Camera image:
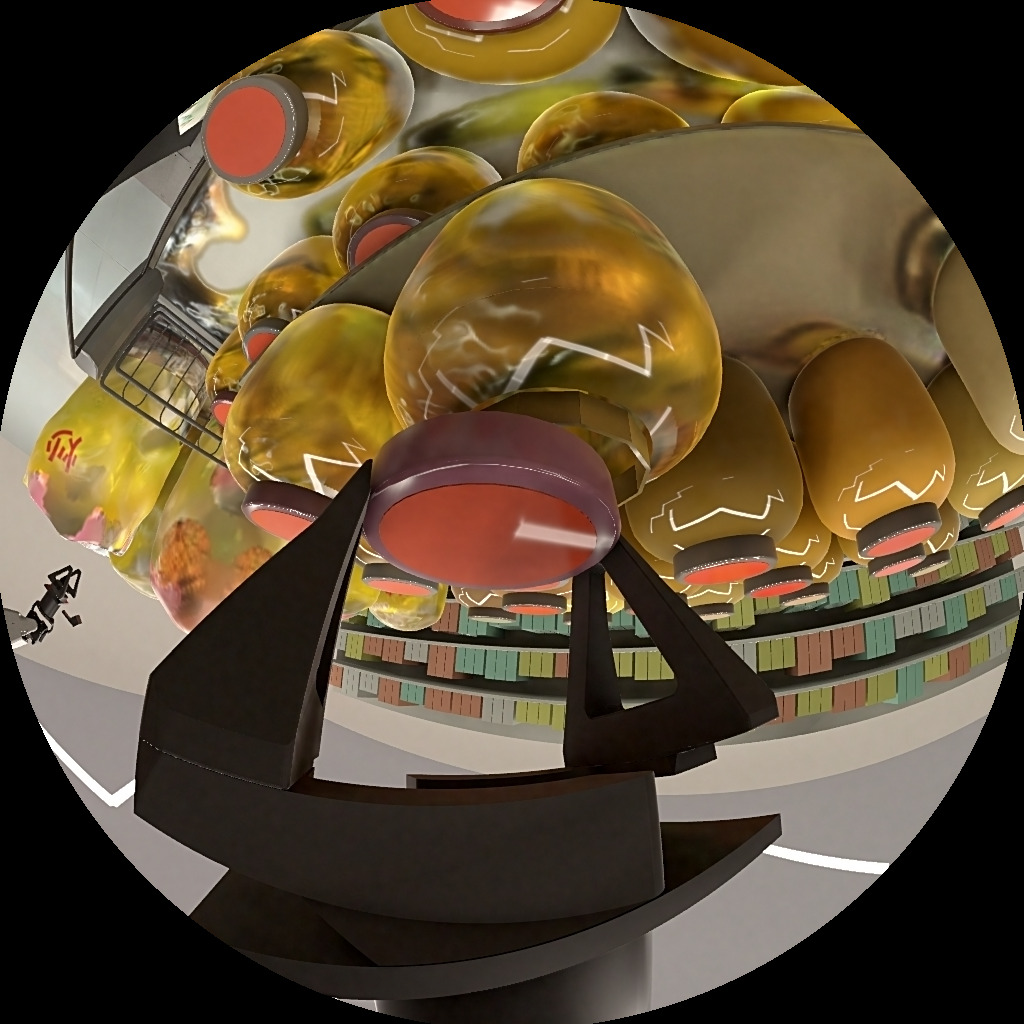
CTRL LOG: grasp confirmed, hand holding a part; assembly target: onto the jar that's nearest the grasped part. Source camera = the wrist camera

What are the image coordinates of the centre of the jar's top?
x=553, y=481
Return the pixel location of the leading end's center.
x=489, y=502
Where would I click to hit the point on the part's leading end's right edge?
x=610, y=504
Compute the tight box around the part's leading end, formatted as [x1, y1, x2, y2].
[368, 410, 612, 554]
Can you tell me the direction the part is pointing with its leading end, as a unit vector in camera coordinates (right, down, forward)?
[0.00, -0.85, 0.53]
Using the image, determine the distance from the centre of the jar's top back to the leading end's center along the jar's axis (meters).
0.0116
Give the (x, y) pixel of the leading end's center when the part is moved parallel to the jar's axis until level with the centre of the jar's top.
x=493, y=469
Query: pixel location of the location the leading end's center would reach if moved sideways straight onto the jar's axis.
x=553, y=514
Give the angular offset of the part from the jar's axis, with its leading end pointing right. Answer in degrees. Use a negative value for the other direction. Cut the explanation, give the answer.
-3
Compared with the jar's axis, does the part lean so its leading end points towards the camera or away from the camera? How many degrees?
8° away
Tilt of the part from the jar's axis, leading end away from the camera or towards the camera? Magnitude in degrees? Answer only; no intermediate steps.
8° away
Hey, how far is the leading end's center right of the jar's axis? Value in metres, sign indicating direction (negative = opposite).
-0.0193
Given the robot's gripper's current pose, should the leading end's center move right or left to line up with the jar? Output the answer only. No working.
right
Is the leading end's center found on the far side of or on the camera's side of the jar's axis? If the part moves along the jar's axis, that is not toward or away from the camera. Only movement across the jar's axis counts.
camera's side
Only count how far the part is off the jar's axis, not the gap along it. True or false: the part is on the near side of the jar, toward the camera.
True
